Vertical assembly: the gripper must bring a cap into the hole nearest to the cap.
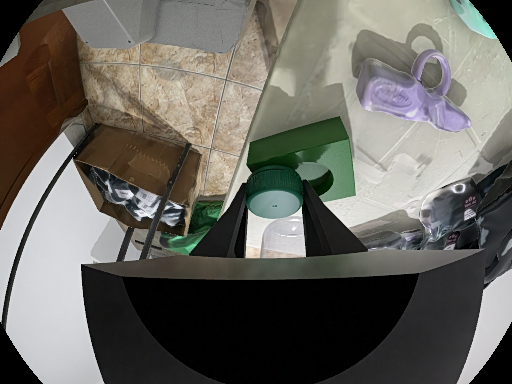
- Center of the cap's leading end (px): x=274, y=185
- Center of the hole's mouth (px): x=305, y=182
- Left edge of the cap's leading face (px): x=246, y=187
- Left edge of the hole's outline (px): x=276, y=183
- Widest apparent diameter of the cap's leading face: 56 px
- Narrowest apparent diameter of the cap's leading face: 36 px
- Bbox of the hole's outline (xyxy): [276, 162, 333, 199]
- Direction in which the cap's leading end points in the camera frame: [0.02, -0.79, 0.61]
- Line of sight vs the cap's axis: 51°
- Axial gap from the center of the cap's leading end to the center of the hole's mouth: 2.6 mm
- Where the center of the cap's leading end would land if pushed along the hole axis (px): x=274, y=182
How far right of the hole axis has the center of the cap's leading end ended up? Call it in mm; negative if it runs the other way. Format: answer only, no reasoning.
-23.9
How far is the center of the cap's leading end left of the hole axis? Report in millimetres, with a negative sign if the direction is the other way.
23.9
